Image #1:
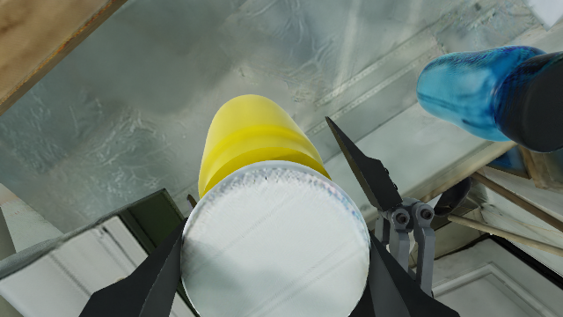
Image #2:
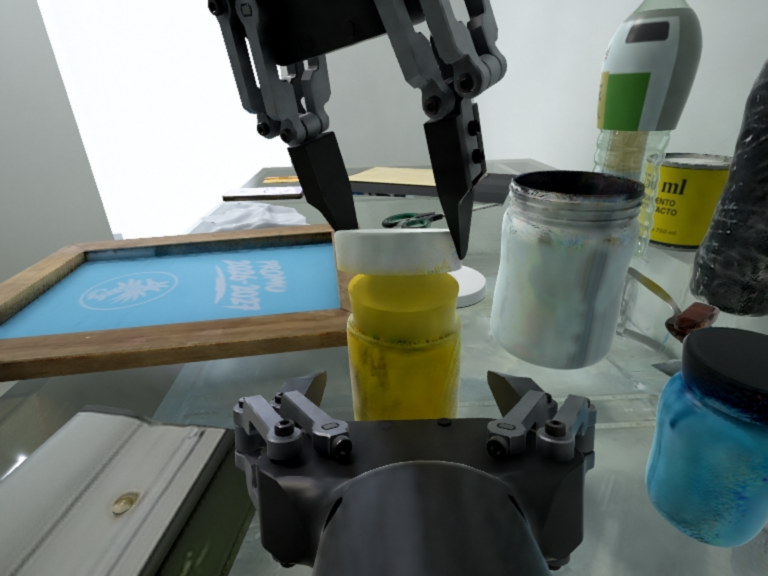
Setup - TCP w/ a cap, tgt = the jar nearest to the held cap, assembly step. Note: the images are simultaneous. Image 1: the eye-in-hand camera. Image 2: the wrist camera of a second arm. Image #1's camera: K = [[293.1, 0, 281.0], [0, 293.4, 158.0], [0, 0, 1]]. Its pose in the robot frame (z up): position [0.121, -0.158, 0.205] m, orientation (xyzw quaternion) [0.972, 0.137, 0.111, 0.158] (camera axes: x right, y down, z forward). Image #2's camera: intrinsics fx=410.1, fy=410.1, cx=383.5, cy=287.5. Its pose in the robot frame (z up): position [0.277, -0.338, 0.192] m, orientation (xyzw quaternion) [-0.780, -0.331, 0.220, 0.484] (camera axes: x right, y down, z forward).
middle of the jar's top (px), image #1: (270, 213)
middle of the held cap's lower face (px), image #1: (275, 239)
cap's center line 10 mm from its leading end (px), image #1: (276, 251)
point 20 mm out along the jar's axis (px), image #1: (279, 244)
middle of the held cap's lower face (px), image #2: (399, 267)
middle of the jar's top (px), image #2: (403, 285)
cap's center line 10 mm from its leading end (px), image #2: (399, 245)
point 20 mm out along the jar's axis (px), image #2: (403, 246)
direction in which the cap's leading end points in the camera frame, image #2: [0.01, 0.99, 0.17]
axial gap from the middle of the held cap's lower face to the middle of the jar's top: 11.2 mm
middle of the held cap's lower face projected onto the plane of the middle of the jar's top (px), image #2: (399, 288)
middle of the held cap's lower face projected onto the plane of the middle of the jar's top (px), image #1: (271, 222)
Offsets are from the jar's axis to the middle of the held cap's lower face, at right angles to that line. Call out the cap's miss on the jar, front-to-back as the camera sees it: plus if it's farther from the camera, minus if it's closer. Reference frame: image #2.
-4.0 mm
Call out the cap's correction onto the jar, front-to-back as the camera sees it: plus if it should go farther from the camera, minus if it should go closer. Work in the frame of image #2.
+4.0 mm
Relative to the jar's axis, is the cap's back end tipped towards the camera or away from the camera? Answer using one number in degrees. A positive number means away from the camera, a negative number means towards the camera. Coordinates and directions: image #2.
16
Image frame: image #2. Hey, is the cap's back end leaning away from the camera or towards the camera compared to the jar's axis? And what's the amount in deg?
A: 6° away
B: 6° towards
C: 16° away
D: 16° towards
C
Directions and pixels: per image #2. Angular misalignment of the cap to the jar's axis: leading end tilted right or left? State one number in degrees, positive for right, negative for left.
0
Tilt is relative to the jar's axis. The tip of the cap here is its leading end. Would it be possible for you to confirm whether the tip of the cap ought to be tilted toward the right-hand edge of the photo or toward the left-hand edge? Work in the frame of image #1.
It ought to be tilted toward the left-hand edge.
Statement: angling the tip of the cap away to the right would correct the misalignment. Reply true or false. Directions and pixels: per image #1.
false
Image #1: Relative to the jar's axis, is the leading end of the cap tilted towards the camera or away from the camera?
away
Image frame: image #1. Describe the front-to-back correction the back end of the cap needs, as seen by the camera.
Leaning away from the camera
